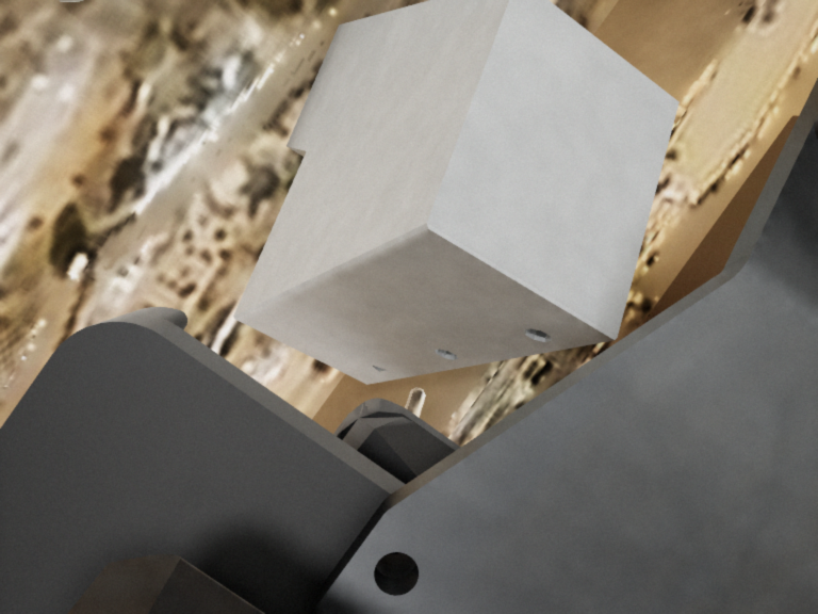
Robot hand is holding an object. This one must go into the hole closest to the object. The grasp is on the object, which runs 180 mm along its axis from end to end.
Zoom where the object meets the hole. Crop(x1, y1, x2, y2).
crop(370, 300, 480, 410)
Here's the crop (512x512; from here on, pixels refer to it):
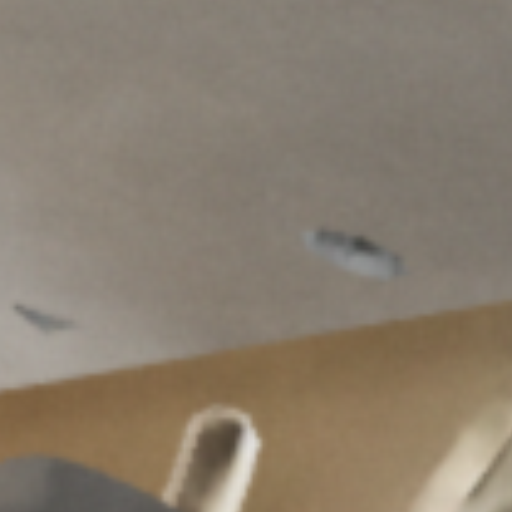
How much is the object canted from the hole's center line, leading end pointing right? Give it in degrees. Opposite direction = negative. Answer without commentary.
-1
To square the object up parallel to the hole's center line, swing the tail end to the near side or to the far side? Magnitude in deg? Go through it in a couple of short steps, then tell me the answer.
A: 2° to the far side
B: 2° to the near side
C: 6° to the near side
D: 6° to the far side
If it were straight, the object would be seen about 75° from end-on
It's seen about 69° from end-on
Its tail end leans 75 - 69 = 6° to the near side, so its leading end points to the far side
Answer: D
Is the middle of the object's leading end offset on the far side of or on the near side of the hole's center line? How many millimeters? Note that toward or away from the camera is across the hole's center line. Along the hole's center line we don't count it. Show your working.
Leading end at (230, 415), hole at (355, 254)
Gap along the axis ≈ 7.0 mm
Pushed straight in, it lands at (275, 284)
Its miss has a component of 54.5 px to the far side
Scale that way ≈ 6.36 px/mm
Offset = 54.5 / 6.36 = 8.6 mm
Answer: Far side, 8.6 mm
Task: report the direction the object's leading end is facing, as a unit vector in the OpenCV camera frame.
[0.29, -0.85, 0.44]
